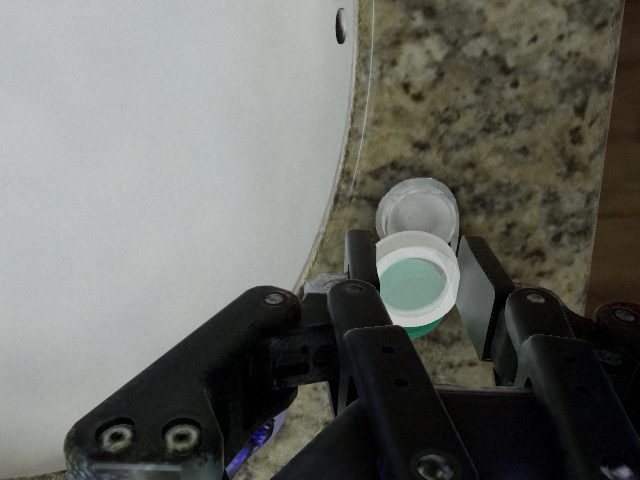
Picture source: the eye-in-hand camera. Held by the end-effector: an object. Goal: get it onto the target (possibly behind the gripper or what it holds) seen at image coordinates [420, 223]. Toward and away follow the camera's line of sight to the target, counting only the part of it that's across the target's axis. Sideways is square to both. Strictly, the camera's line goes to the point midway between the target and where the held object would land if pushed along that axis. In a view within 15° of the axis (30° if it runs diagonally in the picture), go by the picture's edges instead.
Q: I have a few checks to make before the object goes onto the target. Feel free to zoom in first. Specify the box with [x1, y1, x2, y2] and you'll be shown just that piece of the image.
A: [290, 140, 520, 370]
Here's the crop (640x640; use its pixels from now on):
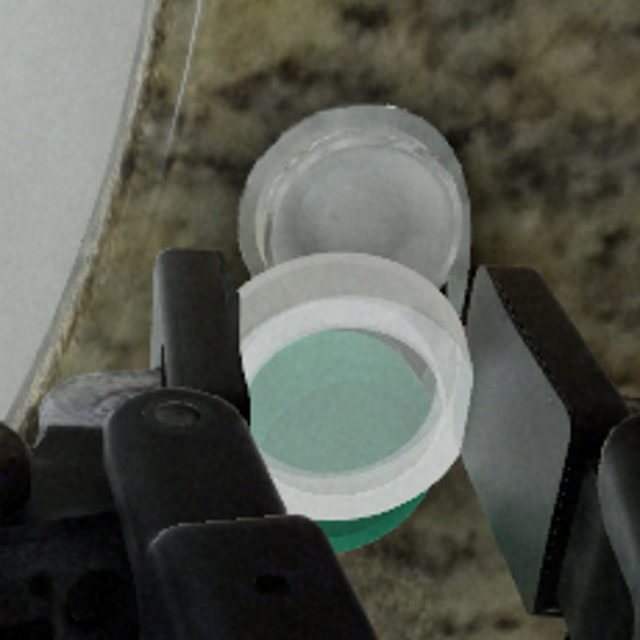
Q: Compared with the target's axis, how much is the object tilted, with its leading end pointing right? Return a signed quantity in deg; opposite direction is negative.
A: 7
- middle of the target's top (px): (364, 233)
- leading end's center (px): (330, 373)
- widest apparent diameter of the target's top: 206 px
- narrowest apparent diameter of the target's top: 183 px
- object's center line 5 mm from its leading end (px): (336, 396)
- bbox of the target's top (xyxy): [263, 135, 463, 326]
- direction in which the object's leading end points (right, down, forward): [0.01, -0.46, 0.89]
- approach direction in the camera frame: [-0.08, -0.38, 0.92]
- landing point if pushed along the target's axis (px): (281, 279)
